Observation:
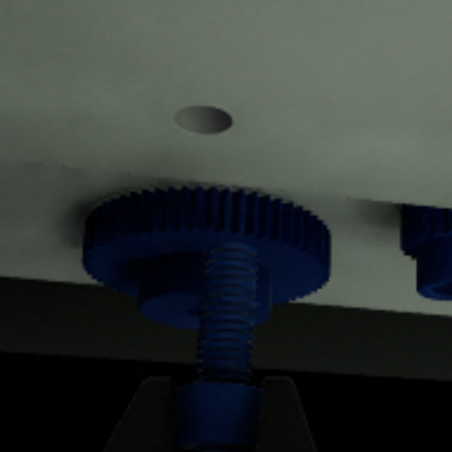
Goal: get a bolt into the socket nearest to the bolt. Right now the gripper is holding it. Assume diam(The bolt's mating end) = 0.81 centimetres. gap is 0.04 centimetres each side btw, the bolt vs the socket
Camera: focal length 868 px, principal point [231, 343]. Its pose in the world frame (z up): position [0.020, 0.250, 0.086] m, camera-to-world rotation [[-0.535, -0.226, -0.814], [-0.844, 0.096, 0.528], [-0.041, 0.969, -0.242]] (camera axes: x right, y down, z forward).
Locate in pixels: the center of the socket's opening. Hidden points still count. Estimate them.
[203, 121]

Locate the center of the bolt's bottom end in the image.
[230, 251]

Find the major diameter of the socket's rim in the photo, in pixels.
58 px

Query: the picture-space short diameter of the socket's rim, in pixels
28 px

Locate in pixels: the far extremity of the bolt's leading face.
[229, 260]

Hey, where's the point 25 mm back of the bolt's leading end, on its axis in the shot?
[220, 423]

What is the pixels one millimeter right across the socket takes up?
6.4

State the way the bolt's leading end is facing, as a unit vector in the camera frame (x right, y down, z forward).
[0.05, -0.97, 0.23]

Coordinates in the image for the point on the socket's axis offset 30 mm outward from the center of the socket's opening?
[193, 305]

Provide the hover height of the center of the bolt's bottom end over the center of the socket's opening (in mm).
23 mm

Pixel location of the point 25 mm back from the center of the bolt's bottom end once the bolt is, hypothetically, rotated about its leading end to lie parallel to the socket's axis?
[223, 423]

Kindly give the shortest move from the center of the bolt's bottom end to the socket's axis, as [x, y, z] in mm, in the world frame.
[-0.8, 6.7, 0.0]

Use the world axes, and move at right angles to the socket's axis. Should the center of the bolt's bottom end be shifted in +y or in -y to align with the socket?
+y

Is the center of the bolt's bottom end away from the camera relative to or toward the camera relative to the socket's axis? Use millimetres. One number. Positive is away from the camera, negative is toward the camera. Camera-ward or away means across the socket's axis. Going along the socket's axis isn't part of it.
-4

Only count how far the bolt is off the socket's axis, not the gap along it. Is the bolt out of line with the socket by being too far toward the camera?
Yes

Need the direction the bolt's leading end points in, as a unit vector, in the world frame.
[0.01, -0.02, -1.00]

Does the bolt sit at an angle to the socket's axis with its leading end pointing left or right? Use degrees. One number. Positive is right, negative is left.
1
